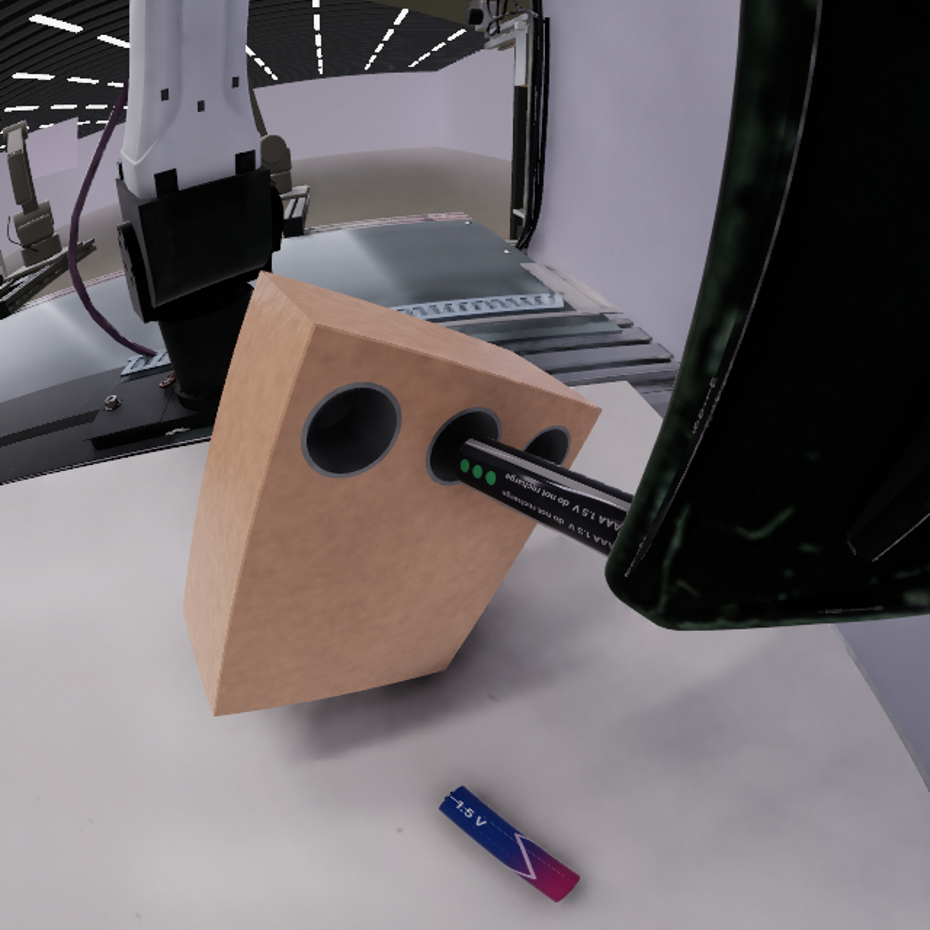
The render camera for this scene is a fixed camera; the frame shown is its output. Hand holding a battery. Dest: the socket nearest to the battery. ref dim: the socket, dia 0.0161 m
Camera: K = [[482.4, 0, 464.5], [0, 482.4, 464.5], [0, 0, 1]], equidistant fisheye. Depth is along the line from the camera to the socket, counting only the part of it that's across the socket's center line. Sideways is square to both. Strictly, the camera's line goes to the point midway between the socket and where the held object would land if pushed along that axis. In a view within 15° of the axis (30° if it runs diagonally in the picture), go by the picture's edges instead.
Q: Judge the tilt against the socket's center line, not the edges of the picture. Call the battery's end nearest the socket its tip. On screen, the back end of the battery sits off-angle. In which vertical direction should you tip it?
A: Down

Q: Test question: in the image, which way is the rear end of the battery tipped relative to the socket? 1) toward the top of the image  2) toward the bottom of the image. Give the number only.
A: 1

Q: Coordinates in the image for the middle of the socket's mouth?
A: x=465, y=447

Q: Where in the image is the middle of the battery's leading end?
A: x=473, y=460

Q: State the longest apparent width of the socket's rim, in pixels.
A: 82 px

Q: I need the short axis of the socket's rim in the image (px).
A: 53 px

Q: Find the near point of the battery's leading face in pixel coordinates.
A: x=458, y=447

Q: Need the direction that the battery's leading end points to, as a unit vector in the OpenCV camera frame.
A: [-0.64, -0.30, 0.71]

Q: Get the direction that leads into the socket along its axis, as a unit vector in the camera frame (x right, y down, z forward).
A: [-0.56, -0.54, 0.63]

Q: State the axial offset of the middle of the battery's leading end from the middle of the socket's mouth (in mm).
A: 3.5 mm

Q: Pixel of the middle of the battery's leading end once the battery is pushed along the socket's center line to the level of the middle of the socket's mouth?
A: x=463, y=450

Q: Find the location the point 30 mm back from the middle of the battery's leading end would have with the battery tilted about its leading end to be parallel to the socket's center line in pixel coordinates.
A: x=580, y=561

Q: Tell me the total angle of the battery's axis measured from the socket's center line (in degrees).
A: 15 degrees
